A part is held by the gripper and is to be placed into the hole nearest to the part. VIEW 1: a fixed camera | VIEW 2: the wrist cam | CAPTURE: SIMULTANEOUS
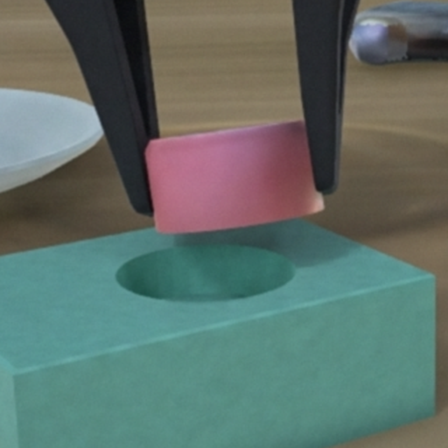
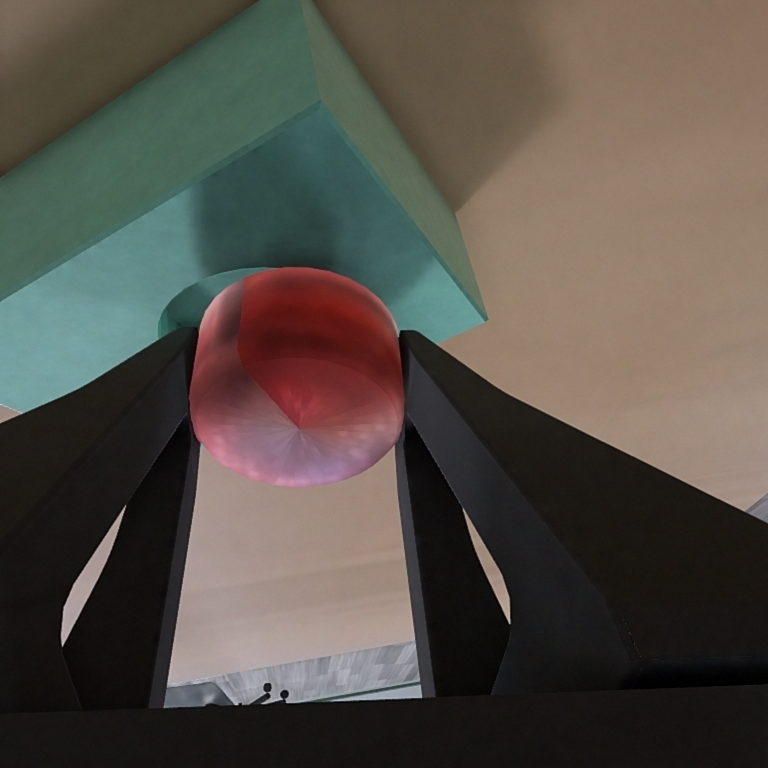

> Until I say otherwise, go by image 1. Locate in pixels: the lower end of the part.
(240, 219)

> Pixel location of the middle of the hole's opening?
(206, 271)

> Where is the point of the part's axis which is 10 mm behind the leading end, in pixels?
(233, 166)

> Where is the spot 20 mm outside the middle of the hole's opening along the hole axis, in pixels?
(201, 167)

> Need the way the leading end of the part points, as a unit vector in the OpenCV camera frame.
[0.14, 0.99, 0.08]

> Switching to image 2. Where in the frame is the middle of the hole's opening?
(259, 333)

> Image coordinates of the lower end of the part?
(300, 347)

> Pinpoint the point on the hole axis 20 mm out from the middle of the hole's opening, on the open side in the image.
(270, 433)

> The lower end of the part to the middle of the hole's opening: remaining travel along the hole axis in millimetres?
8.2 mm

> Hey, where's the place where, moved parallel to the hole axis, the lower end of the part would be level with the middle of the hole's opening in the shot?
(295, 307)

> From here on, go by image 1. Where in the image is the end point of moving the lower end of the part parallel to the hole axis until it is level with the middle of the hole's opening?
(241, 260)

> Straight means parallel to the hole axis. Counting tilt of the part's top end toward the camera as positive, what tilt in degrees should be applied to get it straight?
11°

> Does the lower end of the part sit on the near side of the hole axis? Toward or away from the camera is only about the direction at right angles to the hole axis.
No

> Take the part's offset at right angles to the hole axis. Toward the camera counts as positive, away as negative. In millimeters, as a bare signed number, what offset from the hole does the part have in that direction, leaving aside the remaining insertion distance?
-5.8

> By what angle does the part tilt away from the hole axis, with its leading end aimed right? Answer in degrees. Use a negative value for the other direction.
+6

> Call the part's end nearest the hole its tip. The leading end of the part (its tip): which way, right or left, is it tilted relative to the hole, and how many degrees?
Right, 6°
